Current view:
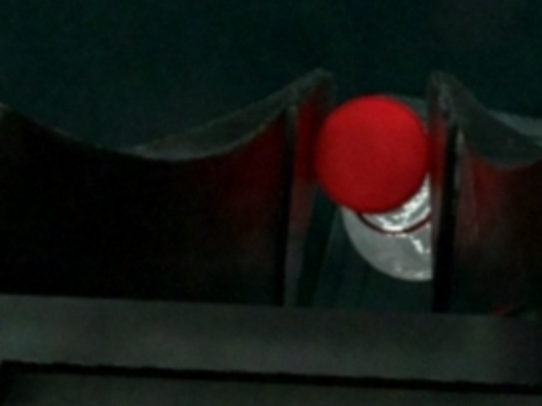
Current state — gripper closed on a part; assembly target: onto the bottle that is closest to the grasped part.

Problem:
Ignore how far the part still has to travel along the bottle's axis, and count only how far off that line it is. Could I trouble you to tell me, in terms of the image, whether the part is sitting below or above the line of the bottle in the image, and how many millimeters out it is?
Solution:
Above, 4.9 mm
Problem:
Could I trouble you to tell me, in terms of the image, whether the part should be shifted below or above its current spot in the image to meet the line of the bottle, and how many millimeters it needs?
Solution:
Below, 4.9 mm
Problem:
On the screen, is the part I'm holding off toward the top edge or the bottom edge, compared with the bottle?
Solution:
top
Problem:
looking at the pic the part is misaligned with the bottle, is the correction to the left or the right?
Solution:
to the right
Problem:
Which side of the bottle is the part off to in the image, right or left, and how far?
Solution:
Left, 3.5 mm
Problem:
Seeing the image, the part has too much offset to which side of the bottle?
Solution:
The left
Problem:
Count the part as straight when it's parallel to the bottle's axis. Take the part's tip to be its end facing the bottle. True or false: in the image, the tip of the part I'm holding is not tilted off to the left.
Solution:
False
